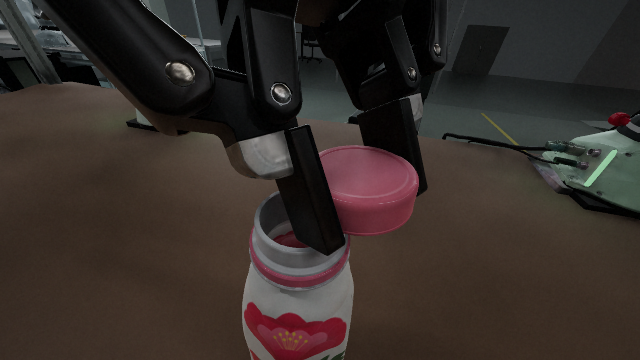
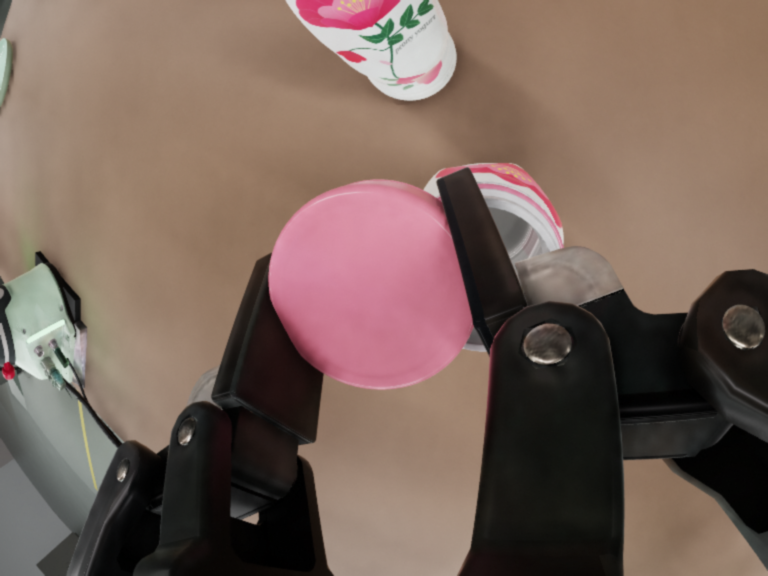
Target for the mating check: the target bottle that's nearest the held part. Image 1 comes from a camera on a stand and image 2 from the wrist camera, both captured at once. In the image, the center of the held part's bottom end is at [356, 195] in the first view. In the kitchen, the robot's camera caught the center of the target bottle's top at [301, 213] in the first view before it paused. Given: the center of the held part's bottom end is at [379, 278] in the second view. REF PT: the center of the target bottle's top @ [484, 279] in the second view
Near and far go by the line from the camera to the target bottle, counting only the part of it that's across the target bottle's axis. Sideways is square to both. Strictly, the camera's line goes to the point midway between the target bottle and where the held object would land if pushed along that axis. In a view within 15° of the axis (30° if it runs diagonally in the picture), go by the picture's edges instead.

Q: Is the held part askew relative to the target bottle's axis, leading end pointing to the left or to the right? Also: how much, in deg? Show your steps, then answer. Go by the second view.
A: Leading end at [379, 278]
10 mm back along its center line: [368, 294]
If it were straight, that would be at [364, 292]
The difference has a component of 4.3 px to the right
At about 5.49 px/mm, that's 4.3 / 5.49 = 0.8 mm
Its back end leans asin(0.8 / 10) = 5° that way, so its leading end points to the left
So: 5 degrees left
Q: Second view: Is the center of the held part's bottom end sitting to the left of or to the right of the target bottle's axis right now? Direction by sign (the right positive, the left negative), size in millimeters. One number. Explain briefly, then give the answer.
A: Leading end at [379, 278], target bottle at [484, 279]
Gap along the axis ≈ 6.5 mm
Pushed straight on, it lands at [387, 271]
Its miss has a component of 88.9 px to the left
Scale that way ≈ 4.62 px/mm
Offset = 88.9 / 4.62 = 19.2 mm
So: -19.2
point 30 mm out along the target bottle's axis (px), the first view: [302, 141]
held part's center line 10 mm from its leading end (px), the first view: [358, 173]
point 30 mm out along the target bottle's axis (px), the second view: [482, 335]
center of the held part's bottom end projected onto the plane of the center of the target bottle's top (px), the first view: [354, 208]
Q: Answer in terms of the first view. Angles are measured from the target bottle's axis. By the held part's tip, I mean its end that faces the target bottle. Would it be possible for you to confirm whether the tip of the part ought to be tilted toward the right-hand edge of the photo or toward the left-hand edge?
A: It ought to be tilted toward the left-hand edge.
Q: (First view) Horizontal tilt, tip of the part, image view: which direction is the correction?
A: Left
